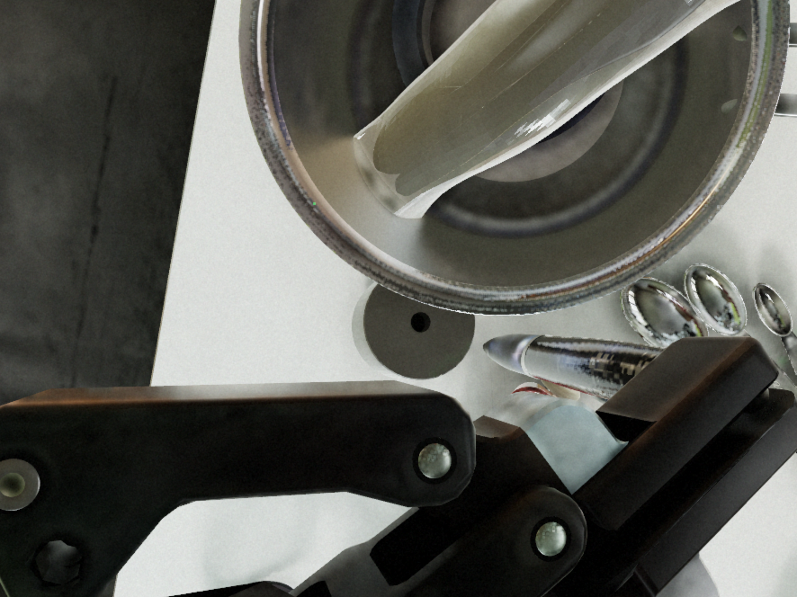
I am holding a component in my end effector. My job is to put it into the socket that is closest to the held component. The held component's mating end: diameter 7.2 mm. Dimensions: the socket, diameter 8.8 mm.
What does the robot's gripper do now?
Swing the component's rear end 4° toward the top of the picture, pivoting on its leading end. Move the component 4.9 mm to the left and 12.6 mm toward the top of the picture. Then push it straight in.
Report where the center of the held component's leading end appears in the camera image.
x=487, y=347
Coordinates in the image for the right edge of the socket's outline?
x=430, y=322
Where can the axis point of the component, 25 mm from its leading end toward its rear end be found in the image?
x=511, y=351
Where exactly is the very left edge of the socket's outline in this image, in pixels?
x=410, y=322
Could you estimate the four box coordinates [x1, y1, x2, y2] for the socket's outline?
[410, 312, 430, 332]
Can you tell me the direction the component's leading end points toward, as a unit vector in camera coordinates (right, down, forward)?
[-0.21, 0.01, 0.98]
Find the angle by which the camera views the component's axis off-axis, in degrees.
17
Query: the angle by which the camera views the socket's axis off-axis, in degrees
14
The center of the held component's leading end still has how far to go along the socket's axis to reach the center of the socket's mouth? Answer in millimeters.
Hard to tell from nearly end-on: probably 54 to 87 mm. A side view would help.
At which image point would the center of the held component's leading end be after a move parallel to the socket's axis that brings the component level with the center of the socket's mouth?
x=431, y=351
